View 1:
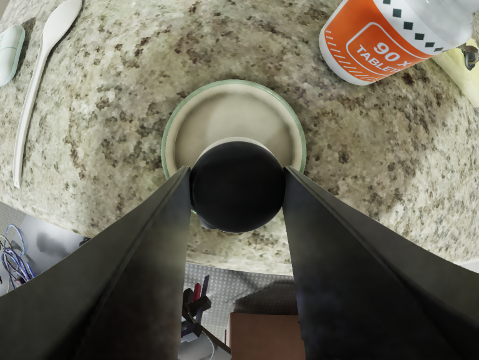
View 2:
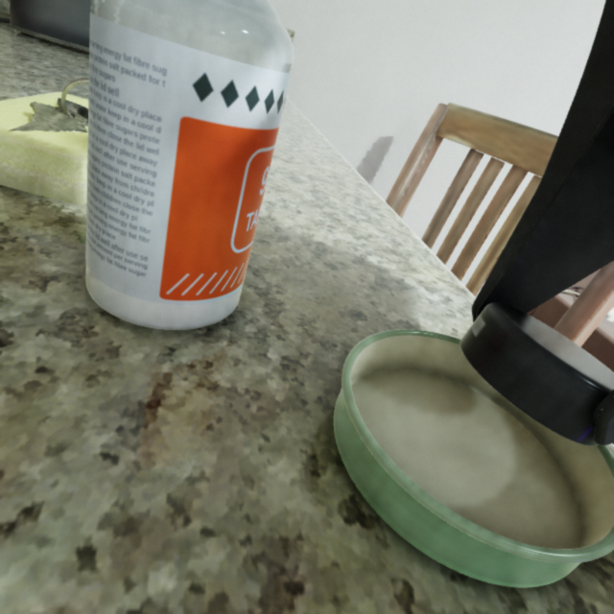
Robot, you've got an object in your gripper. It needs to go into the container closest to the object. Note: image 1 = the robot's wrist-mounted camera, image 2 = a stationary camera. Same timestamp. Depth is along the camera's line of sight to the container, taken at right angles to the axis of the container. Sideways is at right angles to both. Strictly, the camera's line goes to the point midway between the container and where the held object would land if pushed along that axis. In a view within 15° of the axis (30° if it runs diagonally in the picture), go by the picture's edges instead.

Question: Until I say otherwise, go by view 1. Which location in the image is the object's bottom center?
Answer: (236, 180)
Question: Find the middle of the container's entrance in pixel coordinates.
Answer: (233, 152)
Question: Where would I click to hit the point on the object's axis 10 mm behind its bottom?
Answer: (237, 188)
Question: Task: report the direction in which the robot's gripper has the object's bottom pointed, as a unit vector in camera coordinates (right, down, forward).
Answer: [-0.04, -0.35, 0.93]
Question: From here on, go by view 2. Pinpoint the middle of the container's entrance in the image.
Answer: (479, 413)
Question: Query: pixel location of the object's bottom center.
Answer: (525, 387)
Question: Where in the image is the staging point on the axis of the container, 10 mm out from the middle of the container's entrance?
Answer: (498, 384)
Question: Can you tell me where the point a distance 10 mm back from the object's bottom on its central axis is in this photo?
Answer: (550, 358)
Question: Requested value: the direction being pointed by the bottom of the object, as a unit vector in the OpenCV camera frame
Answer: [-0.47, 0.80, 0.37]
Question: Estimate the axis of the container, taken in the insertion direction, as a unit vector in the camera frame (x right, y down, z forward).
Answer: [-0.27, 0.83, 0.49]
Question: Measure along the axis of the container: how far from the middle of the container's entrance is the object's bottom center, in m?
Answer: 0.007 m
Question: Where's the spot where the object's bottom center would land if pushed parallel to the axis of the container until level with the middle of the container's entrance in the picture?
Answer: (511, 406)
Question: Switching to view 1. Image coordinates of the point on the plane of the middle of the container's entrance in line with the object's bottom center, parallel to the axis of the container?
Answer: (236, 178)
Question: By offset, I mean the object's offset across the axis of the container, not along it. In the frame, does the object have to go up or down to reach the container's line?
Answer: It has to go up in the frame.
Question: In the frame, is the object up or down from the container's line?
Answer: It's down from the line in the frame.
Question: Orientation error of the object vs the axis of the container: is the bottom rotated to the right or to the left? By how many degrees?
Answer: 1° left
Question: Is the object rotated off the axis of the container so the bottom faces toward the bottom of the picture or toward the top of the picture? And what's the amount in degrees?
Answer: 13° up
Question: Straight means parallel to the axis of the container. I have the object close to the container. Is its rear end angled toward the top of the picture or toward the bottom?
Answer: Bottom
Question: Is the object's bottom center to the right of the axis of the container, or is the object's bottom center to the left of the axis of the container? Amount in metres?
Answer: 0.001 m right
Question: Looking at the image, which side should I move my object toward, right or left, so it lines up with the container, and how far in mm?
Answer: Left, 1 mm
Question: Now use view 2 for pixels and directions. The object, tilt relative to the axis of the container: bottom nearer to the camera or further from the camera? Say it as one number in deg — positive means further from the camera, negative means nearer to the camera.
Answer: -12
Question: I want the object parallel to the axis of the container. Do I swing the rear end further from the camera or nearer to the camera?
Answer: nearer
